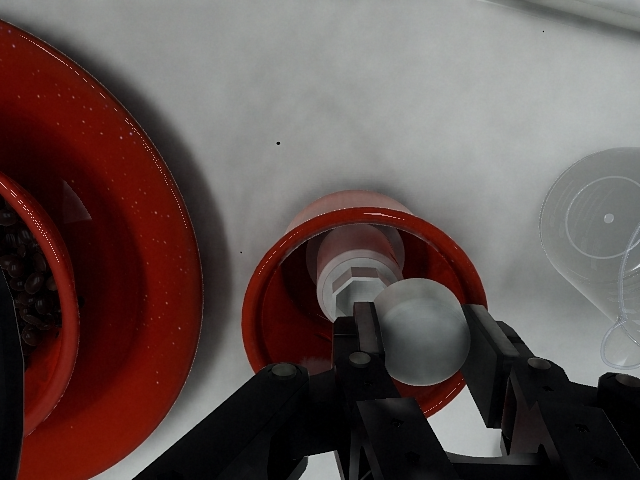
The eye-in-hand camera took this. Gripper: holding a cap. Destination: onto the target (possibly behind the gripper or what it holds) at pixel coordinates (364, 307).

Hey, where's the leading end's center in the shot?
[414, 323]
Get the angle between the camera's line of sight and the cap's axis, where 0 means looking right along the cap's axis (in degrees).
27.3°
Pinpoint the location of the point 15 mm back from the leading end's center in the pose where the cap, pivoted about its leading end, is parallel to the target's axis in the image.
[422, 344]
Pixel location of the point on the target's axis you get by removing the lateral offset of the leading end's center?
[369, 340]
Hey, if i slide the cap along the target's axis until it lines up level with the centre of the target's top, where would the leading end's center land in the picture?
[402, 292]
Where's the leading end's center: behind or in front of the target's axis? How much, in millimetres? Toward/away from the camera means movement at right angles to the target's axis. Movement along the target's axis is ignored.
In front, 2 mm
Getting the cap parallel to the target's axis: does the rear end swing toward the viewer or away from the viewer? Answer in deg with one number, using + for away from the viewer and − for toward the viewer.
-0.9
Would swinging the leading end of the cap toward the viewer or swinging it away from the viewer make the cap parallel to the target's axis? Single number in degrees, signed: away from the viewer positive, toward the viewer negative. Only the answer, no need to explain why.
+0.9
